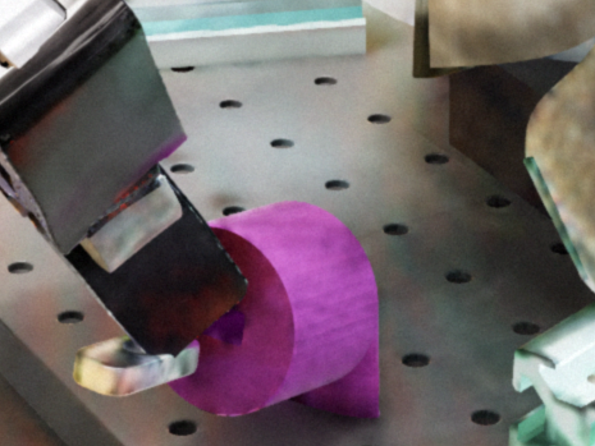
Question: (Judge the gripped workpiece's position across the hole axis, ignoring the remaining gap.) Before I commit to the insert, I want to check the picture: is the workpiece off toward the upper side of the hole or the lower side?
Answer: It's off toward the lower side in the picture.

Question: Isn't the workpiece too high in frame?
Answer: No

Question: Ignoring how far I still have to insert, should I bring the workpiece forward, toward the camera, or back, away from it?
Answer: I should bring it forward.

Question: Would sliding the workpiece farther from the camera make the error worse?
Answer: Yes
